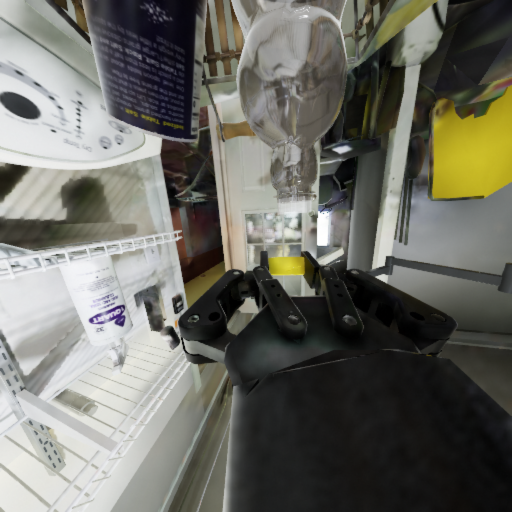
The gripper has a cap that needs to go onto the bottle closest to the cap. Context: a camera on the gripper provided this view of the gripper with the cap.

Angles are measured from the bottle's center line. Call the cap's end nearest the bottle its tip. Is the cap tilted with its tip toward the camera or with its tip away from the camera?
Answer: It's tilted 18° with its tip away from the camera.
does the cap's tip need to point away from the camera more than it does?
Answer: no
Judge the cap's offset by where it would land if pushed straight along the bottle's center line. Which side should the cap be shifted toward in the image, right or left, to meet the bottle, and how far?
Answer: Right, 8 mm
